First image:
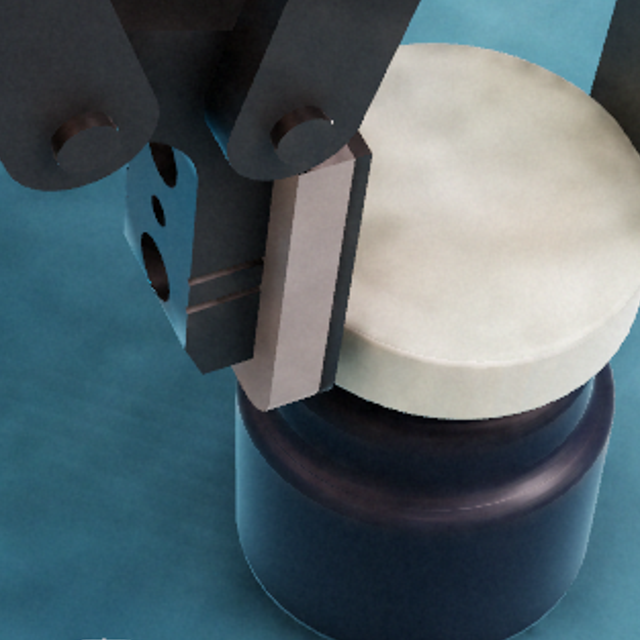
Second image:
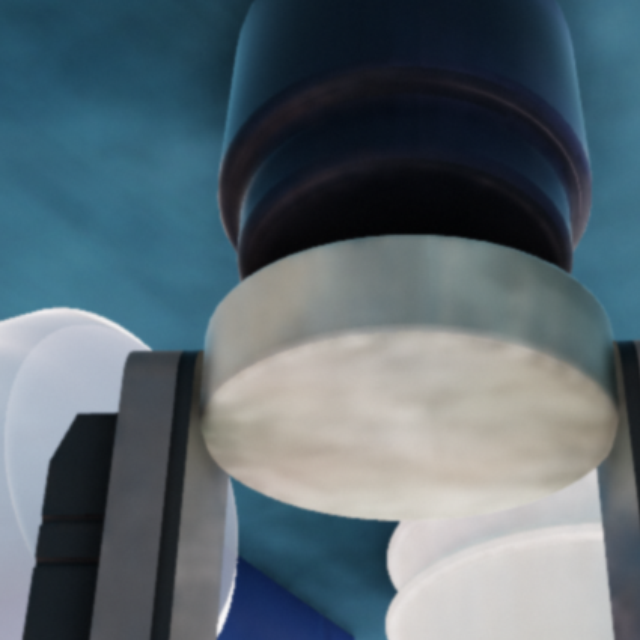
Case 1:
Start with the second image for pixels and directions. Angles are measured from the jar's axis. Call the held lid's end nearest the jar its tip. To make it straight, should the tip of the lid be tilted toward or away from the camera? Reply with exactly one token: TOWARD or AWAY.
AWAY
